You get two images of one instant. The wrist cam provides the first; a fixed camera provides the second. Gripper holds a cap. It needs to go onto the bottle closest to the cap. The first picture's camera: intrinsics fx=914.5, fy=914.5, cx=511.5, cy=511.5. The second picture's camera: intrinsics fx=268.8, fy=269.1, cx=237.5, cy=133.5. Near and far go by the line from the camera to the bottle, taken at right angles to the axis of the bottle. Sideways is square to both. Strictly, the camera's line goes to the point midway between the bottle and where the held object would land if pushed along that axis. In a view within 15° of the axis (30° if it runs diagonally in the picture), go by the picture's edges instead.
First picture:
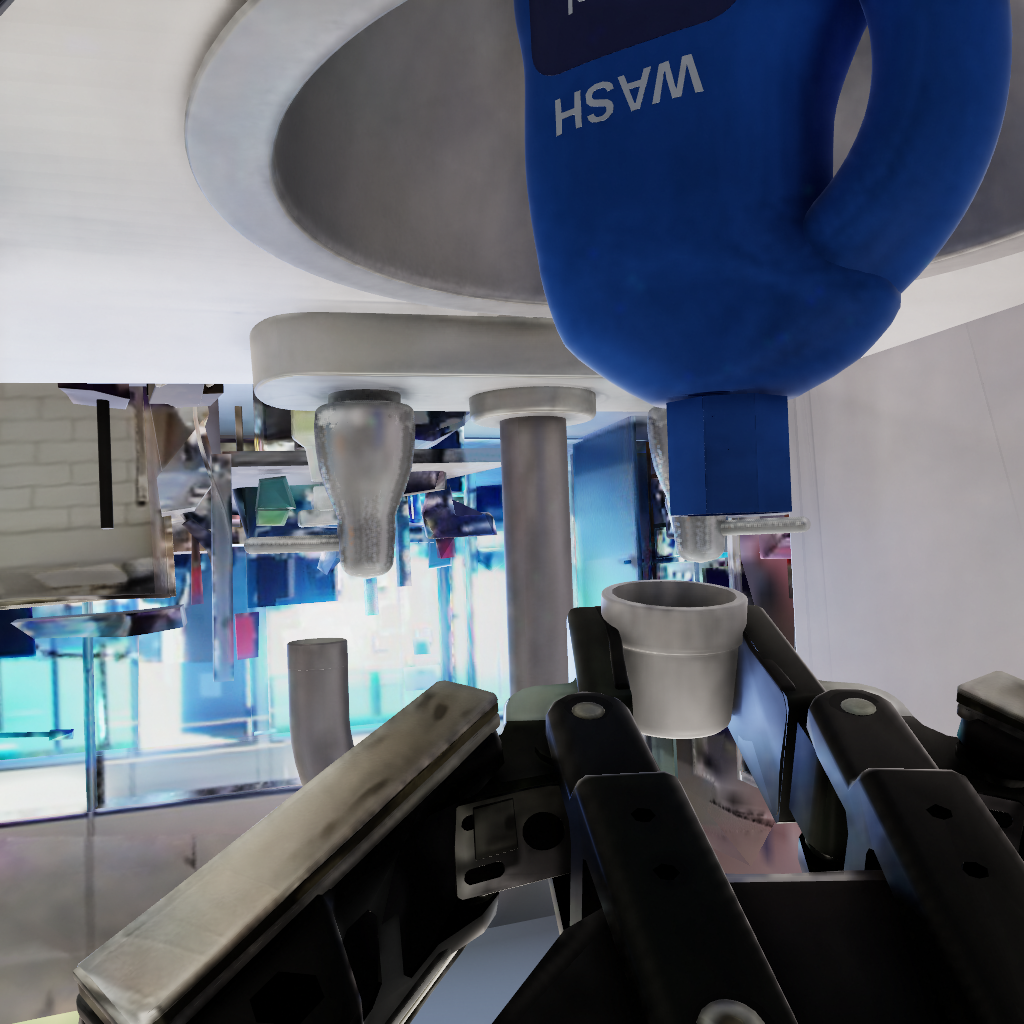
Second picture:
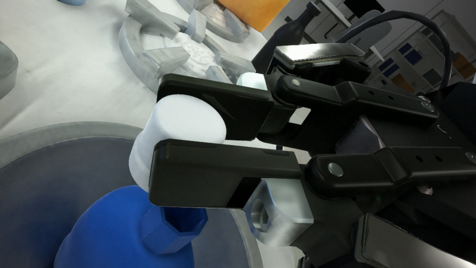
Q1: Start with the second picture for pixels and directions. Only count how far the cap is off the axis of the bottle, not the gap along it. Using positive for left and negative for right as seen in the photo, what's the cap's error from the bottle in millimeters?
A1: +14.6 mm
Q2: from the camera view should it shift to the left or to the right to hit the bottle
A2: to the right
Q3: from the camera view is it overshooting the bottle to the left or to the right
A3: to the left
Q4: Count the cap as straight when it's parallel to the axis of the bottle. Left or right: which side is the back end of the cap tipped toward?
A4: Left
